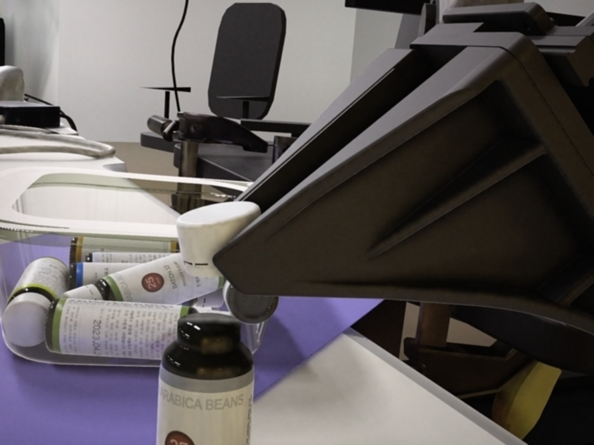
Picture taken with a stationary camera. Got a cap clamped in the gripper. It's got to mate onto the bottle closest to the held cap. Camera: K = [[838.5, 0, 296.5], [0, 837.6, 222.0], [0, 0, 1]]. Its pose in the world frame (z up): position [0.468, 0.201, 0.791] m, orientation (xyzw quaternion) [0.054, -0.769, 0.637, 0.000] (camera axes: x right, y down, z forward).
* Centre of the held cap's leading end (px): (226, 263)
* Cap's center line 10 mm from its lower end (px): (219, 225)
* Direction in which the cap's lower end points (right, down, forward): [0.15, 0.96, 0.25]
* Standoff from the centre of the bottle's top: 14.6 mm
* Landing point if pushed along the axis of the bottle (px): (223, 318)
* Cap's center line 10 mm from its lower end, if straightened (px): (228, 224)
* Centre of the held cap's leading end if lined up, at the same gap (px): (212, 266)
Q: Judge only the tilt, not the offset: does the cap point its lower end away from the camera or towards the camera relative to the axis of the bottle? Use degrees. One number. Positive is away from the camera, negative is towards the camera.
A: 3
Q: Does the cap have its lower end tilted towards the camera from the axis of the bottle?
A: No
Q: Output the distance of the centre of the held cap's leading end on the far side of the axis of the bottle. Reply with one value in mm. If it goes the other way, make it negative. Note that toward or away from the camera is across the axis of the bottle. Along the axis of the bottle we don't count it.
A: 3.7
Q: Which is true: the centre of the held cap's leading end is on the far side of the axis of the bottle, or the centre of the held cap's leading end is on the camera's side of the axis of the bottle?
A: Far side
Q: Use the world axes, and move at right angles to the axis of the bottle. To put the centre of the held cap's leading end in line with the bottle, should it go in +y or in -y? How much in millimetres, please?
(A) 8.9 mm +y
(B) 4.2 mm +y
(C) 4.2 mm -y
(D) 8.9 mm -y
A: B
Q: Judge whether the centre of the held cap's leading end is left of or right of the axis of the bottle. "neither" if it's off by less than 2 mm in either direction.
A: Right
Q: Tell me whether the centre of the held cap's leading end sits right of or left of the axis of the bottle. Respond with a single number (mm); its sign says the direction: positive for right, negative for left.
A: 3.4
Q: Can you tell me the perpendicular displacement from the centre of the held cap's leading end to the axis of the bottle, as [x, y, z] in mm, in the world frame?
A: [2.8, 4.2, 0.0]
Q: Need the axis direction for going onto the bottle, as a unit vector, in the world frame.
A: [0.00, 0.00, -1.00]
